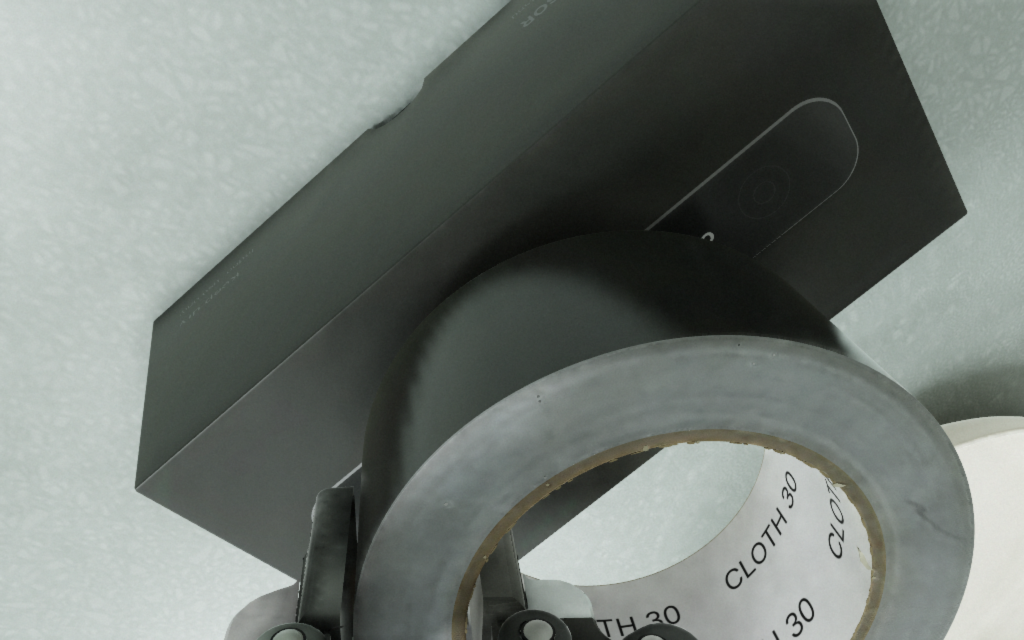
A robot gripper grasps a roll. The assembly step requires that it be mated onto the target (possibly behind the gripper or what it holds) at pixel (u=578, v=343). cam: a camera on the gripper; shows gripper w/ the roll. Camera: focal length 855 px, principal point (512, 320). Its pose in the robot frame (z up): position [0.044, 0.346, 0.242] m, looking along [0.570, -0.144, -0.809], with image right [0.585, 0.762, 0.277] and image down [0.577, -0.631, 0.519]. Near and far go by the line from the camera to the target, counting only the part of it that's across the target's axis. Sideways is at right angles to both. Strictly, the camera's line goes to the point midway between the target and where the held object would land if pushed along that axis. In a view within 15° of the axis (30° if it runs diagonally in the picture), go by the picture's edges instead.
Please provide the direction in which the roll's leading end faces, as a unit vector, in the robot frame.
[0.19, 0.04, -0.98]

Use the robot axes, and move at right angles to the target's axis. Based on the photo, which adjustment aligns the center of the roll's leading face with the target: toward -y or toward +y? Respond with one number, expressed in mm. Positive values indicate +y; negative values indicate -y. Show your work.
Move to the right ≈ 8.1 mm, along [0.19, 0.98, 0.00]
Move further from the camera ≈ -14.8 mm, along [0.98, -0.19, 0.00]
y: 8.1 × 0.98 + -14.8 × -0.19 = 10.8 mm
Final answer: 10.8

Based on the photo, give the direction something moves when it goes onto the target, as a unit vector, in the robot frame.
[0.00, 0.00, -1.00]

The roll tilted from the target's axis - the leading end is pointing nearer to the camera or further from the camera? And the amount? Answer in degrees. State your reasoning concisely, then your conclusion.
Leading end at (610, 461)
50 mm back along its center line: (672, 616)
If it were straight, that would be at (707, 632)
The difference has a component of 27.1 px nearer to the camera
At about 3.02 px/mm, that's 27.1 / 3.02 = 9.0 mm
Its tail end leans asin(9.0 / 50) = 10° that way, so its leading end points further from the camera
Final answer: Further, 10 deg

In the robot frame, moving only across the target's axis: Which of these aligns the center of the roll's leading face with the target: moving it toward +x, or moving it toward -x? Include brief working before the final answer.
Move to the right ≈ 8.1 mm, along [0.19, 0.98, 0.00]
Move further from the camera ≈ -14.8 mm, along [0.98, -0.19, 0.00]
x: 8.1 × 0.19 + -14.8 × 0.98 = -13.0 mm
Final answer: -x

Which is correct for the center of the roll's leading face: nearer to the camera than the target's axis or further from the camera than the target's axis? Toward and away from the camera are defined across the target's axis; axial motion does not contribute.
Further

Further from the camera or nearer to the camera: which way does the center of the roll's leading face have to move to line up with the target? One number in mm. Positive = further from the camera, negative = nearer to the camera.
-14.8

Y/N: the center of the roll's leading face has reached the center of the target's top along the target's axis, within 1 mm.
No
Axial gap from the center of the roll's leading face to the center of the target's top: 25.9 mm
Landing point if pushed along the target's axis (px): (573, 396)
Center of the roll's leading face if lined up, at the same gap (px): (617, 404)
